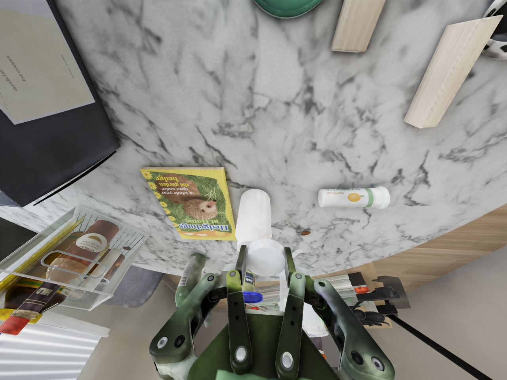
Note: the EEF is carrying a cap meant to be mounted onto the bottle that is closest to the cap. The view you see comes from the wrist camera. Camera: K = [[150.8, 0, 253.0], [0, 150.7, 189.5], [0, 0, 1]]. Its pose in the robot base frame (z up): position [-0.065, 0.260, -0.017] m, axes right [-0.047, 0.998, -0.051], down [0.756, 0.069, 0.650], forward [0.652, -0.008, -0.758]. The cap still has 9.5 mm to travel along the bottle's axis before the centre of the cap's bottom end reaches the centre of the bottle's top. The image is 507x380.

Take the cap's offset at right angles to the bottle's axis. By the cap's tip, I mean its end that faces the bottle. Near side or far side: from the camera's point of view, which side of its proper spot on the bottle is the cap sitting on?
Near side
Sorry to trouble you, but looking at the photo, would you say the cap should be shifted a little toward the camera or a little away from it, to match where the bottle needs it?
away
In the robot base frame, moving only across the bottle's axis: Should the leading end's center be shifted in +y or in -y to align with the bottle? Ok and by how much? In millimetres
-y, 16.1 mm
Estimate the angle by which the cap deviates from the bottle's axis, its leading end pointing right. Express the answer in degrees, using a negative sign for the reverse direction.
1
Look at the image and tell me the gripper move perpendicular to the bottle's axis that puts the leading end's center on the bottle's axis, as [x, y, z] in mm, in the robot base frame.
[9.5, -16.1, 0.0]
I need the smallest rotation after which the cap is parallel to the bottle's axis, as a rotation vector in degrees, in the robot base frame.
[-2, 16, 0]
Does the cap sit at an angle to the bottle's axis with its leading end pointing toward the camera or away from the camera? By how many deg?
away, 17°
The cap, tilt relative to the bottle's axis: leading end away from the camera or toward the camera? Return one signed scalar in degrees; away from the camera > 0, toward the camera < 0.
17
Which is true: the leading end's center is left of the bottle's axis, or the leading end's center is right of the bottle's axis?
right
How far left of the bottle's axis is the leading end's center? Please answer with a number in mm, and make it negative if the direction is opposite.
-16.6
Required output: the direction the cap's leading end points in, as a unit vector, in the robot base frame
[0.28, 0.04, -0.96]
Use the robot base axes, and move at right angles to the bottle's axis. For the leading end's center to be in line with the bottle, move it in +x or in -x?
+x
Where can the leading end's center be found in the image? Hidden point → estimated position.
(265, 253)
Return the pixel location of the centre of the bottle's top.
(252, 249)
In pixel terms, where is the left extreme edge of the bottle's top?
(236, 248)
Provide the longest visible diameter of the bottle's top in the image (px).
32 px
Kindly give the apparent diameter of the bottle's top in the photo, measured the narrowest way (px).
16 px
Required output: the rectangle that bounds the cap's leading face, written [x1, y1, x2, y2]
[246, 238, 285, 267]
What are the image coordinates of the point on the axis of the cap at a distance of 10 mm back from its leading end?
(265, 260)
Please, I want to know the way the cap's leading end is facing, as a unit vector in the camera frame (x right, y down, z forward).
[0.08, -0.41, 0.91]
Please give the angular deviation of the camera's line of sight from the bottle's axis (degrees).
62°
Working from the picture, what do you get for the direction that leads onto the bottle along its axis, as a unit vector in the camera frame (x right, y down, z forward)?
[0.05, -0.65, 0.76]
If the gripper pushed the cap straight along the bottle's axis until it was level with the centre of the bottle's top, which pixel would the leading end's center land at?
(265, 246)
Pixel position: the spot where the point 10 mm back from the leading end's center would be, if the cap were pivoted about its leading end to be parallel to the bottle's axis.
(265, 262)
